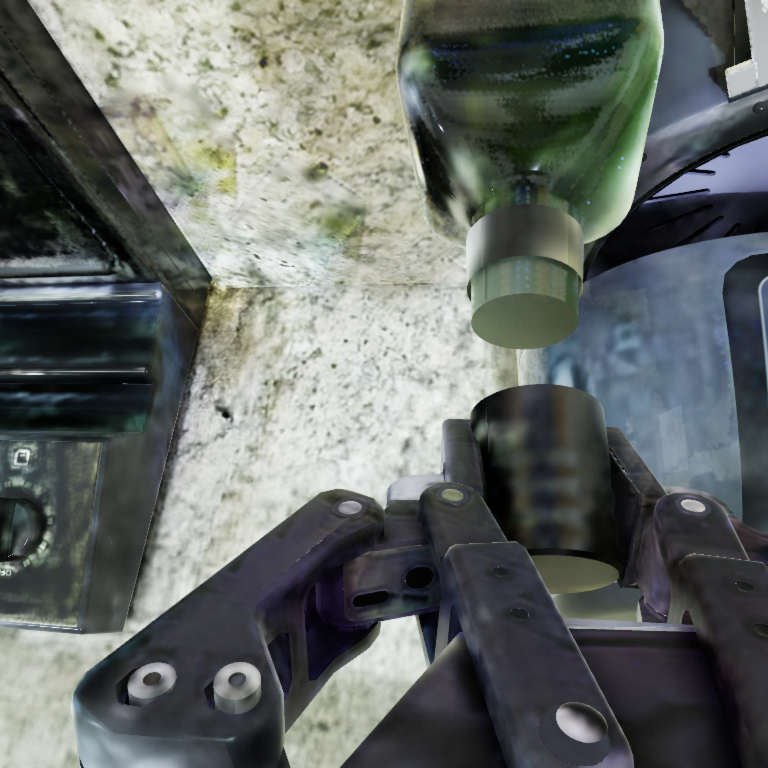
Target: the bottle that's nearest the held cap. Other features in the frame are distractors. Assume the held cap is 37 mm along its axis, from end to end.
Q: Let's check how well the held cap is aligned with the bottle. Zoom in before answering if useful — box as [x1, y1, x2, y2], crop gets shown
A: [308, 190, 768, 650]
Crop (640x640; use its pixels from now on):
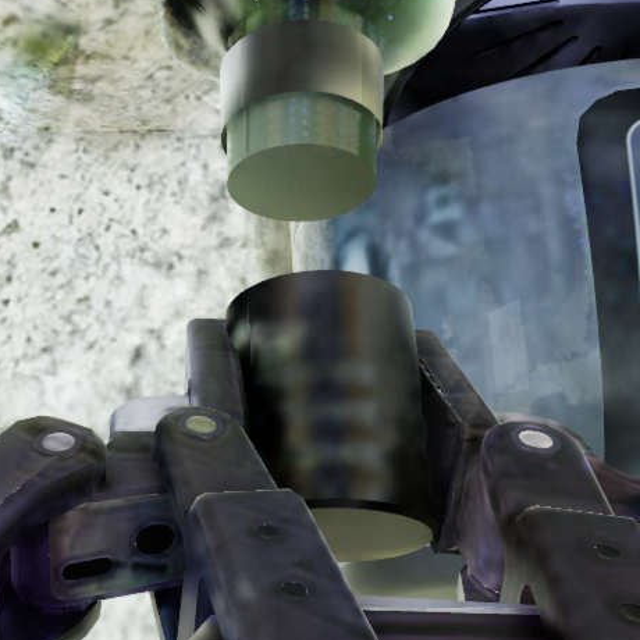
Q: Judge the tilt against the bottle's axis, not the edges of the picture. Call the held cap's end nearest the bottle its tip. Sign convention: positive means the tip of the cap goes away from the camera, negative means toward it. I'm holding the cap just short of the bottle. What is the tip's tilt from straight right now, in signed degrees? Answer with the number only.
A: 4
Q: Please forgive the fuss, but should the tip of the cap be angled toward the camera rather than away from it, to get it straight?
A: Yes
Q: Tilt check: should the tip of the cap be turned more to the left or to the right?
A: right
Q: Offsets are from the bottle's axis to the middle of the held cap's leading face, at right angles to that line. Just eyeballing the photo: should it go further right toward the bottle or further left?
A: It should go further left.
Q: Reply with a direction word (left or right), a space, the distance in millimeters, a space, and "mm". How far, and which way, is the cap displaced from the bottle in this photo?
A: right 2.8 mm
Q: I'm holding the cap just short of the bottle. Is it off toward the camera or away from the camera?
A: It's off toward the camera.
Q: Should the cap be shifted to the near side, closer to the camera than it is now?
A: No
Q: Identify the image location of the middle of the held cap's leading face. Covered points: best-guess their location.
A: (316, 316)
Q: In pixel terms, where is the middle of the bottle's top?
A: (300, 185)
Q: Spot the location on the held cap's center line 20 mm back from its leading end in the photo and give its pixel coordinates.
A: (324, 427)
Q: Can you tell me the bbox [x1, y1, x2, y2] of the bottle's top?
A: [226, 143, 377, 222]
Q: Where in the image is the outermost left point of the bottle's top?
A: (226, 187)
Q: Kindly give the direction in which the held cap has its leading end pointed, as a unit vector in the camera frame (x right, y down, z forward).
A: [0.06, -0.85, 0.52]
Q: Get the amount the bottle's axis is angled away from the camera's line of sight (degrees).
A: 58
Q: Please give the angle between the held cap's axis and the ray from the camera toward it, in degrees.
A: 62
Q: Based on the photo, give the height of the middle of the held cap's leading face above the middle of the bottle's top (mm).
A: 28.9
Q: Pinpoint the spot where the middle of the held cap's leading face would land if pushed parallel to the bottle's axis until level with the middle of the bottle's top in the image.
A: (315, 173)
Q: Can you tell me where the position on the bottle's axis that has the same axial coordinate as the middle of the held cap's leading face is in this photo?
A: (300, 326)
